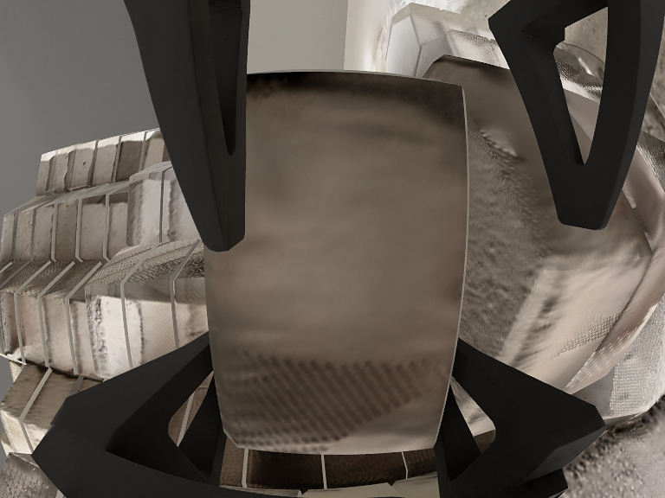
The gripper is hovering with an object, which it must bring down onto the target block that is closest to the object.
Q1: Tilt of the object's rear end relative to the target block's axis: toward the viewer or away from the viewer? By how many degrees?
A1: Away, 4°

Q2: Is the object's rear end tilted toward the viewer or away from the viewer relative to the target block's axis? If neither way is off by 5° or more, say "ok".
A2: ok
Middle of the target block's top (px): [412, 251]
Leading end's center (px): [392, 250]
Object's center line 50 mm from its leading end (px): [308, 249]
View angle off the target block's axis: 70°
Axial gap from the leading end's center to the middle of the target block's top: 13 mm
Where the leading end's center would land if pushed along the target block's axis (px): [412, 249]
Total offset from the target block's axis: 1 mm
